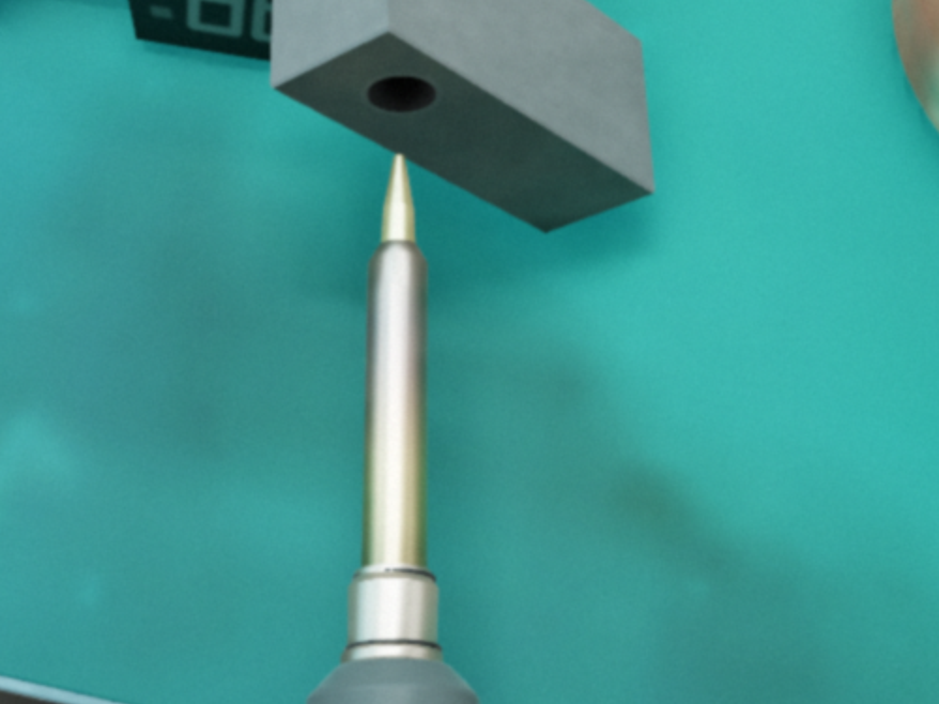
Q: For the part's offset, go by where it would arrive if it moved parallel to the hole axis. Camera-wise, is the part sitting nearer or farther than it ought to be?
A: farther
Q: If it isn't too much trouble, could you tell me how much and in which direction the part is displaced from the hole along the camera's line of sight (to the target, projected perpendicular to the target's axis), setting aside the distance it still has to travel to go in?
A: 4.9 mm away from the camera
